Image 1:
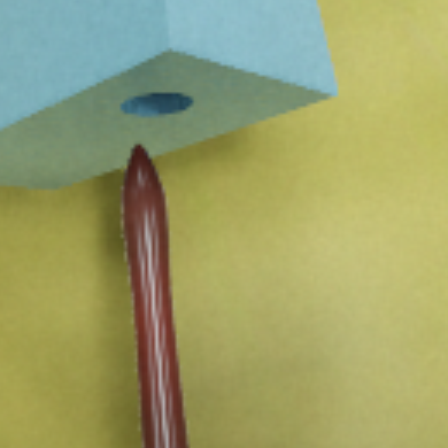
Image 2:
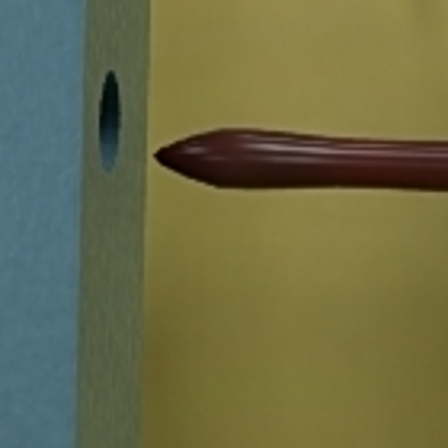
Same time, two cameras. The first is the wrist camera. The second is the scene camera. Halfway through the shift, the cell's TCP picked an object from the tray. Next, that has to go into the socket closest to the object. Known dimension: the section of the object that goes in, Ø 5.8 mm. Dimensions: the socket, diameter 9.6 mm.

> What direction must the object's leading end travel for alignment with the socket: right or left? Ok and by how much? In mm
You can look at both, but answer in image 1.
2.8 mm right
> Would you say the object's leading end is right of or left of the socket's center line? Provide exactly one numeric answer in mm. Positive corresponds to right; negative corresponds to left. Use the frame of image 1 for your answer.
-2.8
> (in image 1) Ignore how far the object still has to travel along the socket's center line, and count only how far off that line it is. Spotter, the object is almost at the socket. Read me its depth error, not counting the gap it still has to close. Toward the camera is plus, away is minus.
-1.5 mm
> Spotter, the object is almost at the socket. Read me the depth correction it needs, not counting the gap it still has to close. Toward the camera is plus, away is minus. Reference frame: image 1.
+1.5 mm
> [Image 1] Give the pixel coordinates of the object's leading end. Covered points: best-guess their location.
[138, 142]
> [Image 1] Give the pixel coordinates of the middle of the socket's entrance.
[156, 104]
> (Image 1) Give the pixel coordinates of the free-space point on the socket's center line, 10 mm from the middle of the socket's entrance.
[164, 184]
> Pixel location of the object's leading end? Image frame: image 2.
[152, 155]
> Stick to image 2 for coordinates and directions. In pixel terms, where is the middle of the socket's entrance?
[109, 121]
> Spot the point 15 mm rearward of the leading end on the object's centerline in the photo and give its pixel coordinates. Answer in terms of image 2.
[313, 161]
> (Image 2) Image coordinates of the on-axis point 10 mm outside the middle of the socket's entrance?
[215, 124]
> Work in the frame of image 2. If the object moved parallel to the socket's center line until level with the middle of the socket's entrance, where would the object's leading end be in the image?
[106, 154]
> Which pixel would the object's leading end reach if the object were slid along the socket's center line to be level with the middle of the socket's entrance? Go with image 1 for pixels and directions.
[135, 109]
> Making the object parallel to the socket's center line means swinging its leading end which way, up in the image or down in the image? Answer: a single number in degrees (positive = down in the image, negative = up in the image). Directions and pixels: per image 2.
0
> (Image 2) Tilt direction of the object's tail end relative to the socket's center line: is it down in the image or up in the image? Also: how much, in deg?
0°
